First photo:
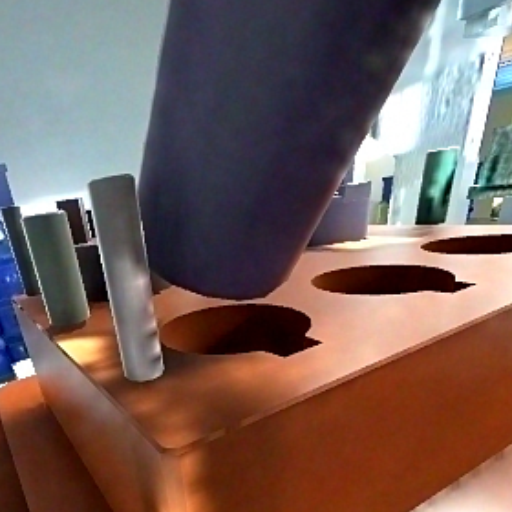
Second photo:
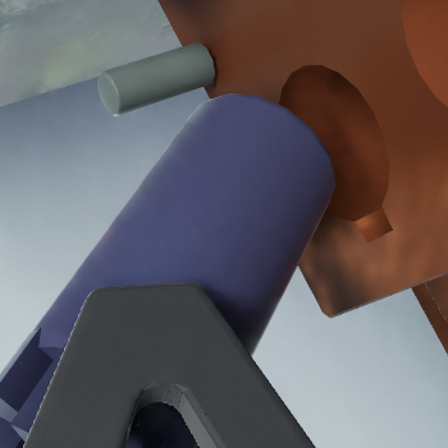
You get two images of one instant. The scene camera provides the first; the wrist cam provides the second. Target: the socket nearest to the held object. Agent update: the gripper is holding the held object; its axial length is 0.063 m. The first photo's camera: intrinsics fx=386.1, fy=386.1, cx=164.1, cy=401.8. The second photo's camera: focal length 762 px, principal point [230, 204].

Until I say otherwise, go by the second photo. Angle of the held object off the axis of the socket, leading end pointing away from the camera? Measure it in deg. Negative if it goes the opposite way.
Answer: 14
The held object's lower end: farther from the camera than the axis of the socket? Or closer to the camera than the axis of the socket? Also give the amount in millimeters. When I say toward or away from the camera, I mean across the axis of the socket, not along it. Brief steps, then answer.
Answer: The second photo: leading end at [258, 157], socket at [335, 154]
The first photo: leading end at [207, 254], socket at [238, 327]
Let g be the gap along the axis, d the offset away from the second photo's camera, and s the offset downward in the second photo
s ≈ -4.8 mm
In the second photo it looks 12.4 mm out along the axis: 0.8 g + 0.6 d + 0.01 s = 12.4
In the first photo it looks -4.9 mm across the axis (right is positive): -0.89 d + 0.45 s = -4.9
Solving: g = 13.3 mm, d = 3.1 mm
Answer: farther, 3.1 mm
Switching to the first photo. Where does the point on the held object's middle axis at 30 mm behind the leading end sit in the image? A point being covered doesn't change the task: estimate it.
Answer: [284, 33]
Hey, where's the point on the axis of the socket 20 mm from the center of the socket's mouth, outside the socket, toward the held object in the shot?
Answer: [232, 210]
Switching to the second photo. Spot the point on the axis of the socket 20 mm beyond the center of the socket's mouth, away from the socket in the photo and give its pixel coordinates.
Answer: [245, 193]
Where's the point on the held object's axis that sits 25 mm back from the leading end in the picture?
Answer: [193, 263]
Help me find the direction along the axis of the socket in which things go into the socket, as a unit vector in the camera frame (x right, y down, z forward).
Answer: [0.81, -0.35, 0.47]
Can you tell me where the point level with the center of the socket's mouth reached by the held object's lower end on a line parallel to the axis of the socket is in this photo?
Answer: [315, 134]
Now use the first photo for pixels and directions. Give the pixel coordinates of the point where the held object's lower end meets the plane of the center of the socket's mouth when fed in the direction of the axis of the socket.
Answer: [213, 324]
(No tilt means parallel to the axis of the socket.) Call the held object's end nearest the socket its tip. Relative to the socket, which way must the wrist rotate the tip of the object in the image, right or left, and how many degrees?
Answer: Right, 23 degrees
